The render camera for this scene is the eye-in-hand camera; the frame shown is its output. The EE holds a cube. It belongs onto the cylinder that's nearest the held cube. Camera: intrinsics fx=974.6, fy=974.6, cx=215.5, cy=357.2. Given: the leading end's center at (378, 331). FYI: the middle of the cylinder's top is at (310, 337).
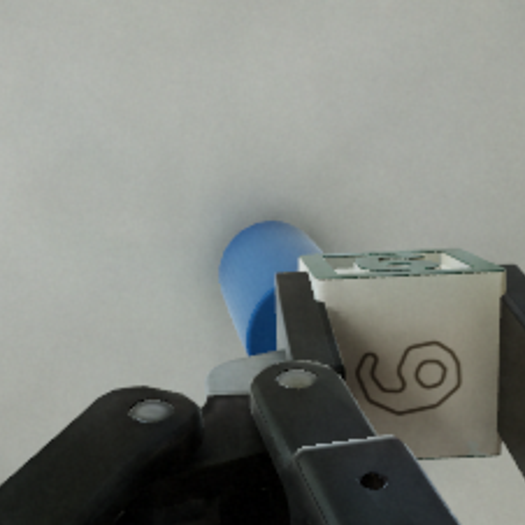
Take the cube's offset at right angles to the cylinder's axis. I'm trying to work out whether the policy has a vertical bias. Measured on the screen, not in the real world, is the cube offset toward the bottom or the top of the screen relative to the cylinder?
Top
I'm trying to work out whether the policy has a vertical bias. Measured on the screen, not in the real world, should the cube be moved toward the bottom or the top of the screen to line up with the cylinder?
Bottom
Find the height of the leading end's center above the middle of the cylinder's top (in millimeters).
32.4 mm
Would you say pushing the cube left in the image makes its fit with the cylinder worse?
No
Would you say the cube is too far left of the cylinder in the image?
No
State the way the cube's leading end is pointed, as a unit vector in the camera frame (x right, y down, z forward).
[-0.01, -0.23, 0.97]
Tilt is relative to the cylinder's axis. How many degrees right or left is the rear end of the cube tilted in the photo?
5° left.
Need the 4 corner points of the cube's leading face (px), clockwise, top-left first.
(297, 254), (459, 247), (456, 405), (300, 412)
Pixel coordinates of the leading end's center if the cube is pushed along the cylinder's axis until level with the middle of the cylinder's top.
(339, 285)
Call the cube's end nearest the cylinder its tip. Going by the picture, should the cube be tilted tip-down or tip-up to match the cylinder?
tip-up
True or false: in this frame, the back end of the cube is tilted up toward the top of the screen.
True
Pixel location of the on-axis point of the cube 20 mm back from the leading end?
(399, 355)
